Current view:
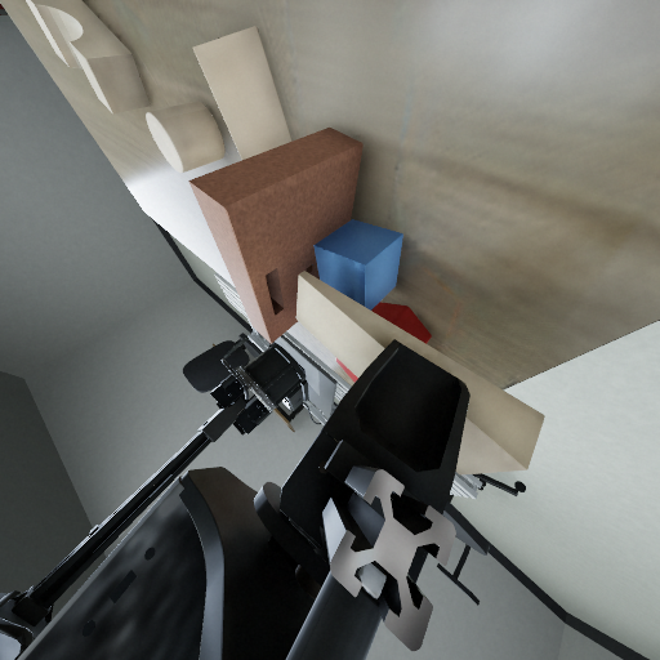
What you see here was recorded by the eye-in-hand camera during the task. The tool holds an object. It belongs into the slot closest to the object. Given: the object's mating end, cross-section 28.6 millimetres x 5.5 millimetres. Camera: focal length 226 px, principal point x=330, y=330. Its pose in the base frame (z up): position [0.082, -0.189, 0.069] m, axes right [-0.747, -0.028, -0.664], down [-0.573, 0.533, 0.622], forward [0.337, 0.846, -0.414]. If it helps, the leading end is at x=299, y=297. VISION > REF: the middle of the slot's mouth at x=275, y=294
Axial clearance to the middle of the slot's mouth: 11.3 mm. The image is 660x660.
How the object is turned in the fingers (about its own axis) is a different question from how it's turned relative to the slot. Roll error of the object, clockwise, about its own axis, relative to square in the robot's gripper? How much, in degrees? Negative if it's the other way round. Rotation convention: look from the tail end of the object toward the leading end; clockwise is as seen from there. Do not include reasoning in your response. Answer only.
7.7
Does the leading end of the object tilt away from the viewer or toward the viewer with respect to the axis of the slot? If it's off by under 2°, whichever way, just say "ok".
ok
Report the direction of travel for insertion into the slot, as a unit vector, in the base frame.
[1.00, -0.06, 0.00]
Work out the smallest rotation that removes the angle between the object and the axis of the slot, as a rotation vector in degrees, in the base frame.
[0, 1, 0]
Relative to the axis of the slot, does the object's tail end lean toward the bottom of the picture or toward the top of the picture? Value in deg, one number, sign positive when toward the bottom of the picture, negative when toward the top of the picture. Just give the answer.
-0.9
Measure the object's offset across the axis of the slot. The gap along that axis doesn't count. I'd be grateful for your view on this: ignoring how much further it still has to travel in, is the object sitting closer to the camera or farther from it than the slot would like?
closer
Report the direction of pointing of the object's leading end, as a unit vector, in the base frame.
[1.00, -0.07, 0.02]
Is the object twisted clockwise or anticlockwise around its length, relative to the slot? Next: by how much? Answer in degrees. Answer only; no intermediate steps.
Clockwise, 6.9°
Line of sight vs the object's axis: 63.2°
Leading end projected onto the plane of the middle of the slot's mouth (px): x=282, y=283
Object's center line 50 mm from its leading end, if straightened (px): x=392, y=371
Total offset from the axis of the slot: 6.2 mm
